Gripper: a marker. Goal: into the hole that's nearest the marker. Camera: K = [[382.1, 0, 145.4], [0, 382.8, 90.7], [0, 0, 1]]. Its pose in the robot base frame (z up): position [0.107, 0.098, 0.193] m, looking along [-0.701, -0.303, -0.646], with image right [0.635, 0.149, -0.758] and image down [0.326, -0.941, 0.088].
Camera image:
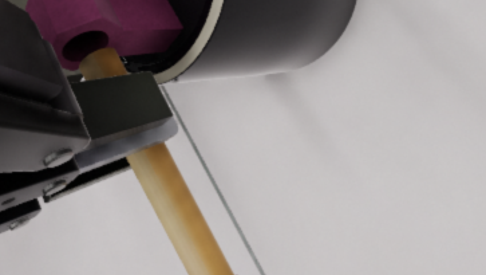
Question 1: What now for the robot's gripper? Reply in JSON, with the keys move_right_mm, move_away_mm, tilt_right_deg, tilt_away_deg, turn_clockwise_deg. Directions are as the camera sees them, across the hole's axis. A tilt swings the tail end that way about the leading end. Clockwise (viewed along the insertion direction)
{"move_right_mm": -1.6, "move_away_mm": -8.6, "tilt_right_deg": -3, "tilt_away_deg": -5, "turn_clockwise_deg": 0}
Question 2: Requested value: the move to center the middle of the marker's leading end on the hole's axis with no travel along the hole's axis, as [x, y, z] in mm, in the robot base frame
[3.5, 4.5, 6.7]
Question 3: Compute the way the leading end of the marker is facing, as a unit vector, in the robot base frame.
[-0.77, 0.63, 0.09]
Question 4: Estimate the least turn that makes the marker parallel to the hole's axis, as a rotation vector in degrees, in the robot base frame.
[-3, -4, 1]
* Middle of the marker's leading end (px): [97, 59]
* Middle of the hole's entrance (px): [85, 46]
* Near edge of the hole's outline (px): [79, 33]
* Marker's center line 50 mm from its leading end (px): [173, 202]
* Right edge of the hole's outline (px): [108, 36]
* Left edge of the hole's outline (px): [62, 56]
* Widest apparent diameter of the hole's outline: 50 px
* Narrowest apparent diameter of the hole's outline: 26 px
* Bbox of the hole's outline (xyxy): [62, 30, 108, 61]
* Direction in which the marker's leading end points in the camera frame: [-0.47, -0.83, 0.29]
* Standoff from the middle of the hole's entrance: 1.0 mm
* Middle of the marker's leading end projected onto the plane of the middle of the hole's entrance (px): [96, 57]
